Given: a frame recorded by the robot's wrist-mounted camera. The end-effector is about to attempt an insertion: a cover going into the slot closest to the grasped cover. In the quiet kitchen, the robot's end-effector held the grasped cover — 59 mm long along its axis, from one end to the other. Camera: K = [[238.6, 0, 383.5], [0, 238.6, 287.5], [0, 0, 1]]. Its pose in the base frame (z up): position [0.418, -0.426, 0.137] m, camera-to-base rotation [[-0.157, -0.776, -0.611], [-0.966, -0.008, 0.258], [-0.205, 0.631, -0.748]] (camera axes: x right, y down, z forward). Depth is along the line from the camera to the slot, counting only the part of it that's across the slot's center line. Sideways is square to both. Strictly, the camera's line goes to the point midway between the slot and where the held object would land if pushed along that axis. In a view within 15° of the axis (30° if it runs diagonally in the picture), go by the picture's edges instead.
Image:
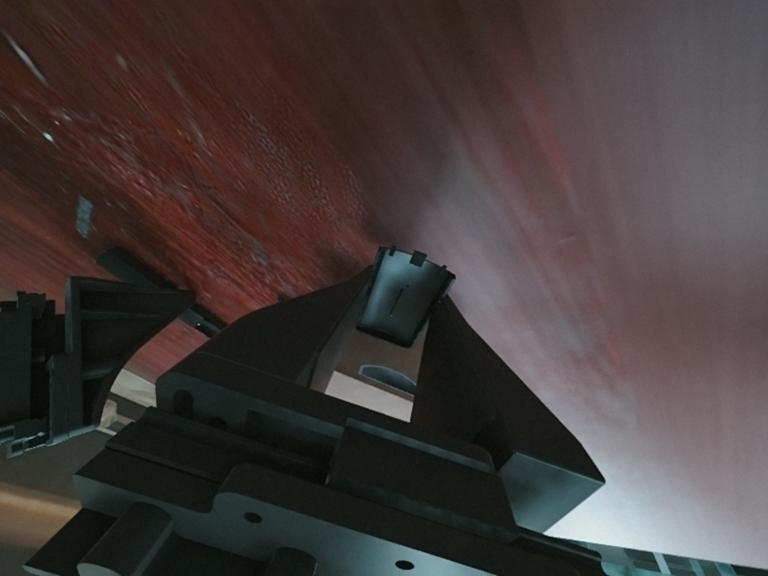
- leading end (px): (382, 336)
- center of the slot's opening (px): (391, 378)
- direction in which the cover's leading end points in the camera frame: [-0.28, 0.73, 0.63]
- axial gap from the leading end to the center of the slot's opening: 25.1 mm
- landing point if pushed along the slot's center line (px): (370, 356)
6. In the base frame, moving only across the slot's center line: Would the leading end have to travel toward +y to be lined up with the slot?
no
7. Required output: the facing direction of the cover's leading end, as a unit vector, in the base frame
[-0.90, 0.43, 0.05]
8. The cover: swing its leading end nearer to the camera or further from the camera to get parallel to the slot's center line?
further
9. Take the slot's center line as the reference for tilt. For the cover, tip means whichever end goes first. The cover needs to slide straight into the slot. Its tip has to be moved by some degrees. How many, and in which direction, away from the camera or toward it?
2 degrees, away from the camera.
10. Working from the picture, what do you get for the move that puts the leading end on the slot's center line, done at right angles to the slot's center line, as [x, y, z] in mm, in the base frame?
[-8.1, -15.0, 9.0]
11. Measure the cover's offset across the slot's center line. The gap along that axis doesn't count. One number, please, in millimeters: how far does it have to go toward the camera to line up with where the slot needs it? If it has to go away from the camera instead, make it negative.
+3.2 mm
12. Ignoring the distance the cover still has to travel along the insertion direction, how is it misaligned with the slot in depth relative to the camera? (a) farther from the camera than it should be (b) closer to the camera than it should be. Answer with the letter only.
a
